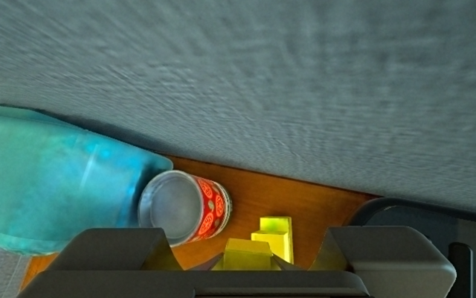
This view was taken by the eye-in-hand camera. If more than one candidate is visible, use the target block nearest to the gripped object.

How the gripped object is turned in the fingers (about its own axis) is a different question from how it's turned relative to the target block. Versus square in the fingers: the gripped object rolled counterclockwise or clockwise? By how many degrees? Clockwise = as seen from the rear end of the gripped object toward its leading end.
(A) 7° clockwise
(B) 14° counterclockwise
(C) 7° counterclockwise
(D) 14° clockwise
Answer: A
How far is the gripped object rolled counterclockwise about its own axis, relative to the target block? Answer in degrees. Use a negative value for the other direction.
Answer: -7
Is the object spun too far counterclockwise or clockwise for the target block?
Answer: Clockwise
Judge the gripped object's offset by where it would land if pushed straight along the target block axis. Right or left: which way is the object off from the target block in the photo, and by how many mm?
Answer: Left, 9.9 mm
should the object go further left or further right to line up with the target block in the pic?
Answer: further right
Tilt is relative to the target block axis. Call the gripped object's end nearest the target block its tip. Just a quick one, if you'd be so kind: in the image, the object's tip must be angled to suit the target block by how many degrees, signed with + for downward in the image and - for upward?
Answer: +7°
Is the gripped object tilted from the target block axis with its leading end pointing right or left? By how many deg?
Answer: 15° left
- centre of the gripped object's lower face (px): (246, 260)
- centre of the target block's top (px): (267, 253)
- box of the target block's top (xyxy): [250, 232, 286, 275]
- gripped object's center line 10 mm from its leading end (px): (247, 265)
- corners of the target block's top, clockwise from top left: (250, 232), (284, 234), (286, 275), (251, 272)
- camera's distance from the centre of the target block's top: 20.5 cm
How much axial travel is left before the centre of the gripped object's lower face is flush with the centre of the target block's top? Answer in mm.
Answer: Hard to tell from nearly end-on: about 24 to 45 mm. A look from the side would settle it.
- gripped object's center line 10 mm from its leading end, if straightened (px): (243, 263)
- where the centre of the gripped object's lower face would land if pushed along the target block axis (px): (256, 252)
